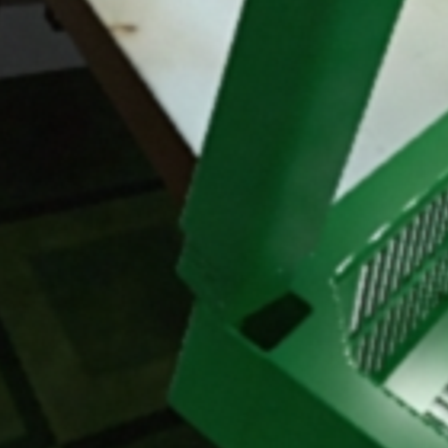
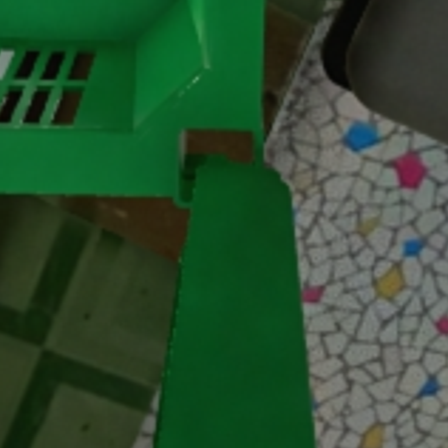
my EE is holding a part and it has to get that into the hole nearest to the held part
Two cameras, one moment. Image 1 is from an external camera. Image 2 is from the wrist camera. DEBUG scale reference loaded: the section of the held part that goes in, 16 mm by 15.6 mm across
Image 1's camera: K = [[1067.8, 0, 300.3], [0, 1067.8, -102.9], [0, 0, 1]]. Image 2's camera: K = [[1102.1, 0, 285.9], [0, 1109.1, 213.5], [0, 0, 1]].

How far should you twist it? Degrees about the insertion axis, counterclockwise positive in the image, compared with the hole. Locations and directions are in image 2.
+10
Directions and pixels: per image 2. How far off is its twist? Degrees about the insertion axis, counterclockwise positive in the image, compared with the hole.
-10
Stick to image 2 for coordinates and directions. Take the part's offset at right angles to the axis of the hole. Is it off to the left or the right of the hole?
right
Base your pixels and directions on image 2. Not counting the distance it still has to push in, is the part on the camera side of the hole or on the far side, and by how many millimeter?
On the far side, 5 mm.
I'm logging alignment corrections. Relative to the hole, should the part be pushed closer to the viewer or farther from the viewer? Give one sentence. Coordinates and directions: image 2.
It should be pushed closer to the viewer.
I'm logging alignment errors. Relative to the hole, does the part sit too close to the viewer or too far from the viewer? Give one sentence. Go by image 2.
It sits too far from the viewer.
